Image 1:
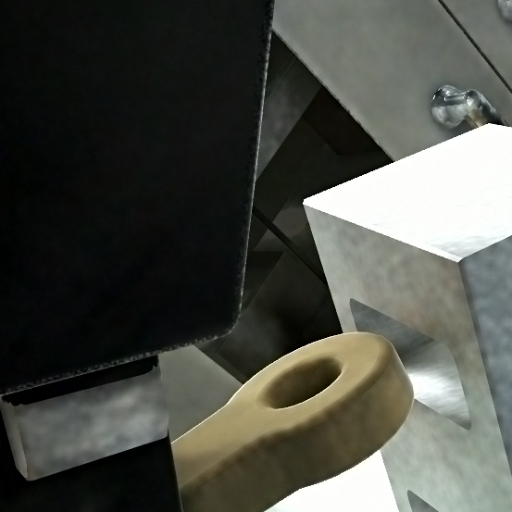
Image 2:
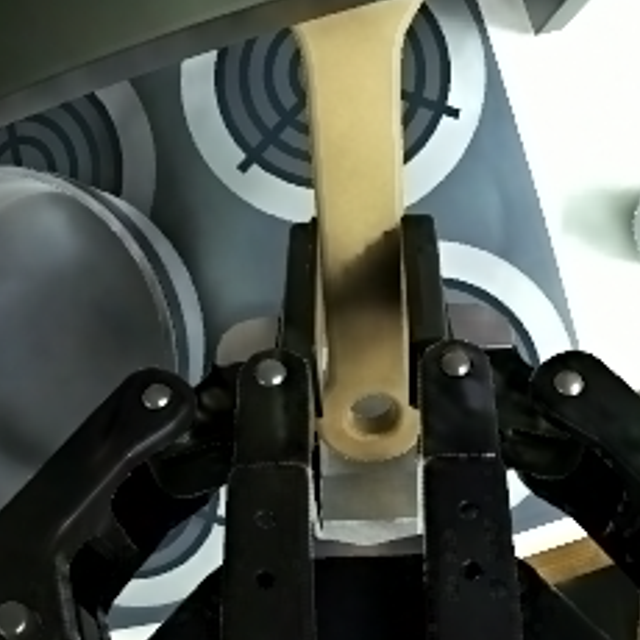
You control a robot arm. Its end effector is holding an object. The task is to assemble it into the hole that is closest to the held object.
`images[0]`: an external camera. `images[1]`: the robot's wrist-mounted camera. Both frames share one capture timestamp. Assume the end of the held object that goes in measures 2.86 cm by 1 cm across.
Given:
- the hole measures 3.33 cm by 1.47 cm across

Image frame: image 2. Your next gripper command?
Tilt the object's tail end 7.7° towards the camera, pivoting on its leading end. Twist it 5.2° clockwise, as seen from its tail end. Shift the object 1.7 mm right and 2.6 mm away from the camera. Then slide it straight in.
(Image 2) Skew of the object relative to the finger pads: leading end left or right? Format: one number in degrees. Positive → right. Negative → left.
0.8
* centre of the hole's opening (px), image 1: (406, 360)
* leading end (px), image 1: (393, 356)
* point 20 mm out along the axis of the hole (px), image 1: (294, 417)
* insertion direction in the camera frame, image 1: [0.81, -0.41, 0.42]
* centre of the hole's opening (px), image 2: (380, 452)
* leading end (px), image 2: (373, 452)
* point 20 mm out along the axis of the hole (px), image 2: (378, 394)
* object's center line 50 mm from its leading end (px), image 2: (362, 272)
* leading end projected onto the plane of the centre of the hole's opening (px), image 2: (374, 459)
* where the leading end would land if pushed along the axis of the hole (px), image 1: (407, 349)
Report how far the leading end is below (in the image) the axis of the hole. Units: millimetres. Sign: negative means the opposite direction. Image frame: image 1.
-1.5
